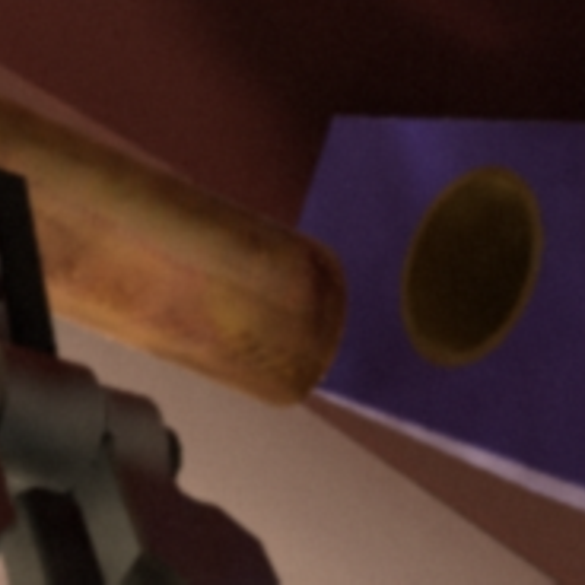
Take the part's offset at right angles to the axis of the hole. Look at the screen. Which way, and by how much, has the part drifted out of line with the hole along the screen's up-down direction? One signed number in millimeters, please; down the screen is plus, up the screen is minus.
+17 mm
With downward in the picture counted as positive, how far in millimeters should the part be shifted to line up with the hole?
-17 mm
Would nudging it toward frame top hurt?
No
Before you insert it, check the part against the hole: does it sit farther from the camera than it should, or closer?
Farther
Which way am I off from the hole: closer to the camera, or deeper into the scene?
Deeper into the scene.
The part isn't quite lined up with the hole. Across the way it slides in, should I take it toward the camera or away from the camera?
toward
